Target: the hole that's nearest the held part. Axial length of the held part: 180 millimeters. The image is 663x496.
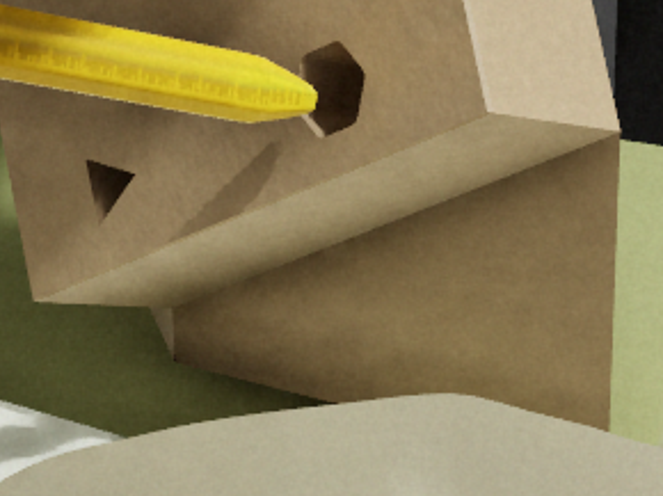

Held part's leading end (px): (311, 100)
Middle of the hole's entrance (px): (329, 89)
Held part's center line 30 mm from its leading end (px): (92, 58)
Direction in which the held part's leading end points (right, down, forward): [0.76, 0.06, 0.65]
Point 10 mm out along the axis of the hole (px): (272, 81)
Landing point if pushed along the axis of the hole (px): (320, 101)
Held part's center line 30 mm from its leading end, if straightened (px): (131, 75)
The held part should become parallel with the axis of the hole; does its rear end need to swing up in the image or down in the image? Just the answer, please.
Down
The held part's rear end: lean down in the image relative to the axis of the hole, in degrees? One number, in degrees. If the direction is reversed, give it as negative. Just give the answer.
-2
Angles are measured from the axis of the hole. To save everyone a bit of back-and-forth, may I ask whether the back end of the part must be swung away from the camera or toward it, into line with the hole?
Toward
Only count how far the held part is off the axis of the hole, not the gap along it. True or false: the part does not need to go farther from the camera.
True
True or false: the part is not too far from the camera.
False
